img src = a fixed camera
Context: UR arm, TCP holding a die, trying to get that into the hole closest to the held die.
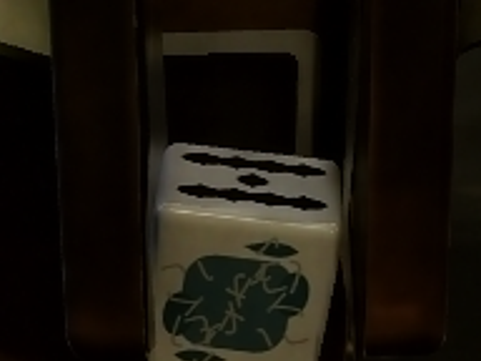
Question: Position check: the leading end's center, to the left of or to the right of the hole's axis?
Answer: right
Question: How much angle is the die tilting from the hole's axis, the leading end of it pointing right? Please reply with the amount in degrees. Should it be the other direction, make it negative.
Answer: 0
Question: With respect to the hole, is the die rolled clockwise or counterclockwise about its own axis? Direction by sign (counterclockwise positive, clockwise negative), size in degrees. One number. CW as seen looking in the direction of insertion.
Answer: -8
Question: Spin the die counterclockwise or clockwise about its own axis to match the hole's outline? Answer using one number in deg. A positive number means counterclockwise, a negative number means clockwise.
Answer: 8
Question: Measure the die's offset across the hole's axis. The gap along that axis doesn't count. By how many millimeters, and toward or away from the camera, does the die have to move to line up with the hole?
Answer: 4.0 mm toward the camera.
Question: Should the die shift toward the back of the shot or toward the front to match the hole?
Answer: Toward the front
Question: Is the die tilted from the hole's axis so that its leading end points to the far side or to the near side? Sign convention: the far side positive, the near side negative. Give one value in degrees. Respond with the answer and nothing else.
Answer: 0
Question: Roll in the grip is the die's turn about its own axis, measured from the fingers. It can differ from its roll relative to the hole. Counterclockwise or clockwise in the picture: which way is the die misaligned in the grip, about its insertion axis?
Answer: clockwise
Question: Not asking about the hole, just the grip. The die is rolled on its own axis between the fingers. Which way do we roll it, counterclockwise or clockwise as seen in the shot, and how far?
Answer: Counterclockwise, 10°
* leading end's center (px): [239, 230]
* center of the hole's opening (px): [201, 146]
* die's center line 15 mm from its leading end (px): [236, 301]
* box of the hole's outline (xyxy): [105, 52, 299, 236]
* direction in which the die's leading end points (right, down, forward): [0.14, -0.48, 0.86]
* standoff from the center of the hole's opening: 9.9 mm
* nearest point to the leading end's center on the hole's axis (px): [196, 186]
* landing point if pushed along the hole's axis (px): [241, 188]
